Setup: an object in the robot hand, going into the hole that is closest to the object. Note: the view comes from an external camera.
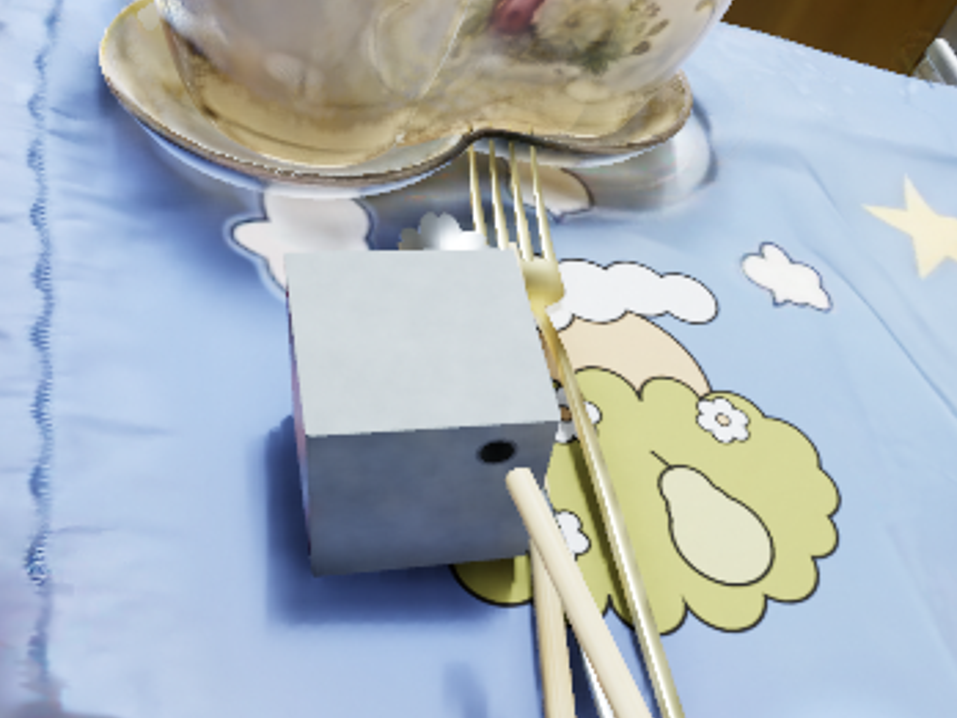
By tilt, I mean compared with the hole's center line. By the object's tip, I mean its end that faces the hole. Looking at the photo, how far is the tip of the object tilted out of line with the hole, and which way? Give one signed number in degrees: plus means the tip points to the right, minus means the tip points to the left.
-10°
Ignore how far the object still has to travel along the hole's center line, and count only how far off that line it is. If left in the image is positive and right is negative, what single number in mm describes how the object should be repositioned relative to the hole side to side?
+3 mm
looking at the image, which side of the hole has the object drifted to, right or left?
right
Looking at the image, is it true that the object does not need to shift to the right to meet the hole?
Yes
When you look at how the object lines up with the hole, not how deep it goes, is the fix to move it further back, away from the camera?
Yes
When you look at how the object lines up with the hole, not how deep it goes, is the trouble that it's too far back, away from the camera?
No
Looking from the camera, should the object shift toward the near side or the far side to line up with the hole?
Far side
